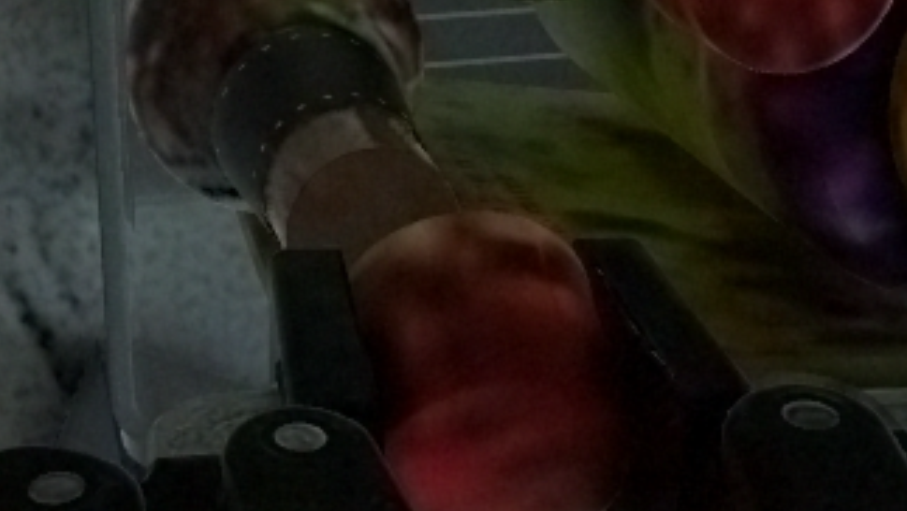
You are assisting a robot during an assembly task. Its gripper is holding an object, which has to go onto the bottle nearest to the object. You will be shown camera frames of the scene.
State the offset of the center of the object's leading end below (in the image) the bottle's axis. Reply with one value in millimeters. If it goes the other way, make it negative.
-4.4
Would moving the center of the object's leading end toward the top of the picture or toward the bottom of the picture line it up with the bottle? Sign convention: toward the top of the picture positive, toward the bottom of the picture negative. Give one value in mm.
-4.4
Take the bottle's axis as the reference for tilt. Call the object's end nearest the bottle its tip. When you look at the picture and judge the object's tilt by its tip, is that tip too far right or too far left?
The tip is too far right.
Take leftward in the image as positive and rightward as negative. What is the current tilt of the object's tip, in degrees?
-3°
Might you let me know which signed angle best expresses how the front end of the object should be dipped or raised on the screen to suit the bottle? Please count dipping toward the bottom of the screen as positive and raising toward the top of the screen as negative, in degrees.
+20°
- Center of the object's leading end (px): (458, 311)
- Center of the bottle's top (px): (374, 233)
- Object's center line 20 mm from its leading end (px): (496, 464)
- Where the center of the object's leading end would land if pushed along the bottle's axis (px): (384, 198)
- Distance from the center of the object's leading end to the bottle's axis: 4.5 mm
